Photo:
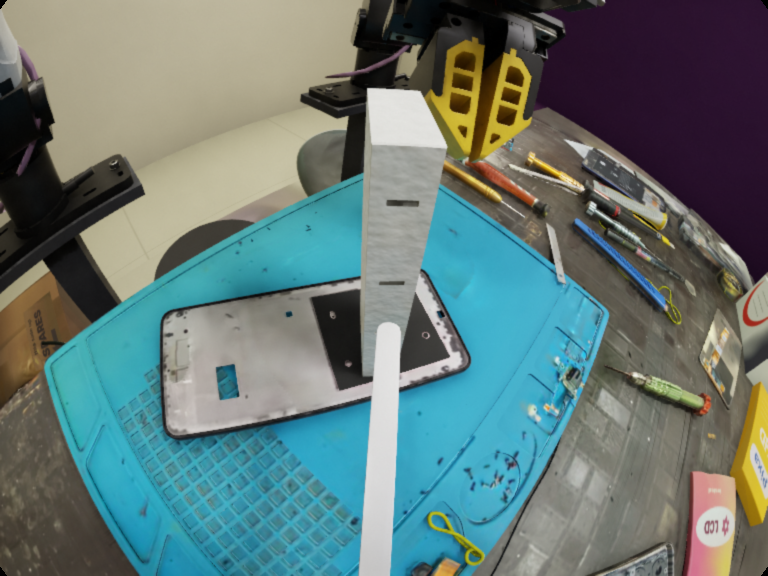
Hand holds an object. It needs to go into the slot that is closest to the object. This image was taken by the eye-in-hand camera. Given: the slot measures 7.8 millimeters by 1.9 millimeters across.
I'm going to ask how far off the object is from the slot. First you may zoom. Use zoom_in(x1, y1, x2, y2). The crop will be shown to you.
zoom_in(300, 270, 470, 440)
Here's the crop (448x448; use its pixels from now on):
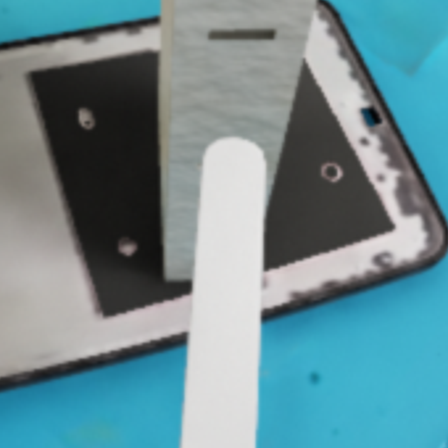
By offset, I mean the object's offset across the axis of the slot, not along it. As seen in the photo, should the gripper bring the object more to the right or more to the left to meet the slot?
It should bring it more to the right.
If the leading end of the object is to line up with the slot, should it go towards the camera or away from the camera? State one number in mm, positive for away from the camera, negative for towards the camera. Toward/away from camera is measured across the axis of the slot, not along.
-1.5
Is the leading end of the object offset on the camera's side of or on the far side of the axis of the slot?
Far side
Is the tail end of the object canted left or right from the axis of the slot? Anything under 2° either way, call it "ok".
Left
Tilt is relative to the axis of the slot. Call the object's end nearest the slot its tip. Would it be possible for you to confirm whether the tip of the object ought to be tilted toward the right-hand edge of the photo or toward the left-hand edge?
It ought to be tilted toward the left-hand edge.
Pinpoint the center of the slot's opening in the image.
(242, 34)
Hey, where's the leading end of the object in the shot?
(235, 139)
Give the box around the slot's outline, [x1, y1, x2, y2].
[207, 29, 276, 40]
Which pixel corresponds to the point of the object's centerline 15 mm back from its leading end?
(228, 268)
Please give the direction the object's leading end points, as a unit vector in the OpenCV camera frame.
[0.05, -0.81, 0.58]
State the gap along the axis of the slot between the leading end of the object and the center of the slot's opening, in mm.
13.1
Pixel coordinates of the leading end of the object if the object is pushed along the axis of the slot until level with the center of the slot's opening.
(227, 44)
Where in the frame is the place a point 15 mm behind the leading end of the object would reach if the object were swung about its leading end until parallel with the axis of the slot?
(246, 266)
